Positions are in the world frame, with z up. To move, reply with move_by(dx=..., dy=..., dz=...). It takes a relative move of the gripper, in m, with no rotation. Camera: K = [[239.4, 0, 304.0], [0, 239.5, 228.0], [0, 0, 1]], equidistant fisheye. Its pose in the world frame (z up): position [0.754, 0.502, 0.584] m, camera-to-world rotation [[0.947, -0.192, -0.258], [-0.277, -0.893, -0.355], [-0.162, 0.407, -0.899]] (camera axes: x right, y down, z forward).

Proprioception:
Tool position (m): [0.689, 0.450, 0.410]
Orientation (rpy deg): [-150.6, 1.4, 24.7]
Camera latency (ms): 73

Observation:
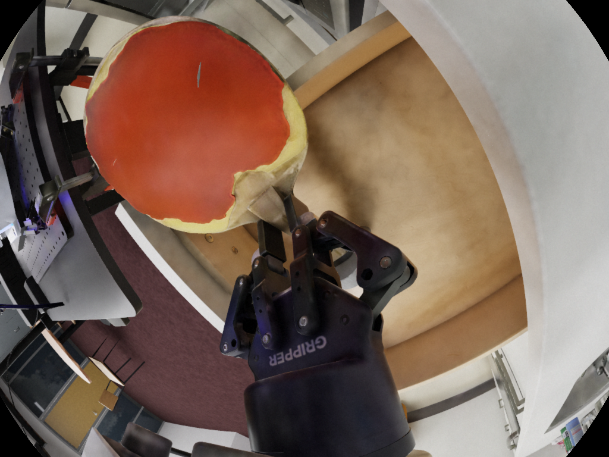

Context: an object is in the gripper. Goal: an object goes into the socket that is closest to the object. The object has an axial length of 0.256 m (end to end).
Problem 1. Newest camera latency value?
73 ms
